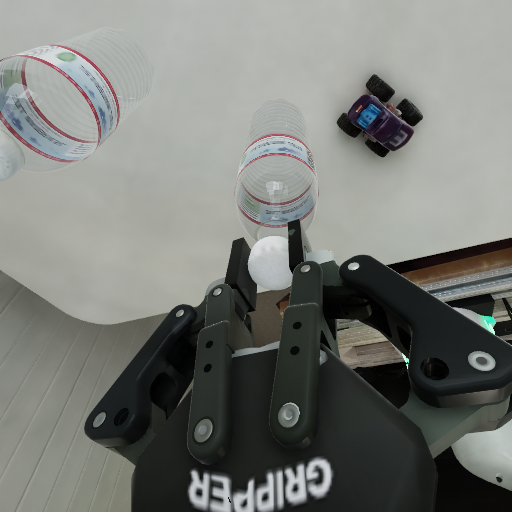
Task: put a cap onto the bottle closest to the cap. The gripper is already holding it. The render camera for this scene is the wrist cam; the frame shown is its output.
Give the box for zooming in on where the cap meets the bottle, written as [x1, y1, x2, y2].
[250, 190, 360, 300]
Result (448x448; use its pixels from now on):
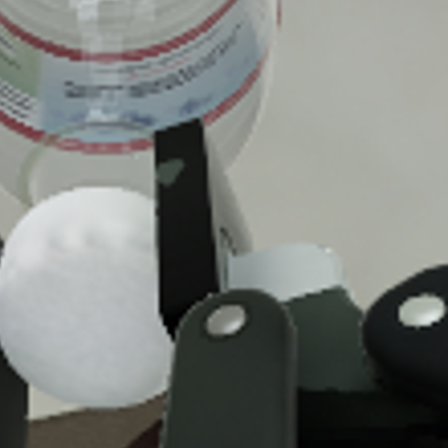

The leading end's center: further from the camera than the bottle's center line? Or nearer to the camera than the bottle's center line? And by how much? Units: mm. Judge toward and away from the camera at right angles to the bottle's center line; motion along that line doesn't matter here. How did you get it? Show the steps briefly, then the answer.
Leading end at (103, 281), bottle at (104, 233)
Gap along the axis ≈ 19.3 mm
Pushed straight on, it lands at (103, 188)
Its miss has a component of 45.5 px nearer to the camera
Scale that way ≈ 4.94 px/mm
Offset = 45.5 / 4.94 = 9.2 mm
Answer: 9.2 mm nearer

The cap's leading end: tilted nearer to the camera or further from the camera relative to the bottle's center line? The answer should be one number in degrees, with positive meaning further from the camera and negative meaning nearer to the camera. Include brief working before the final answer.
If it were straight, the cap would be seen about 46° from end-on
It's seen about 28° from end-on
Its back end leans 46 - 28 = 18° nearer to the camera, so its leading end points further from the camera
Answer: 18

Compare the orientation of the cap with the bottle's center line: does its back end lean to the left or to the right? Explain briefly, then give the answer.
Leading end at (103, 281)
10 mm back along its center line: (97, 318)
If it were straight, that would be at (103, 336)
The difference has a component of 6.6 px to the left
At about 7.76 px/mm, that's 6.6 / 7.76 = 0.9 mm
Its back end leans asin(0.9 / 10) = 5° that way, so its leading end points to the right
Answer: Left

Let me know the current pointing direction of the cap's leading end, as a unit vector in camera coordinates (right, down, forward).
[0.14, -0.46, 0.88]
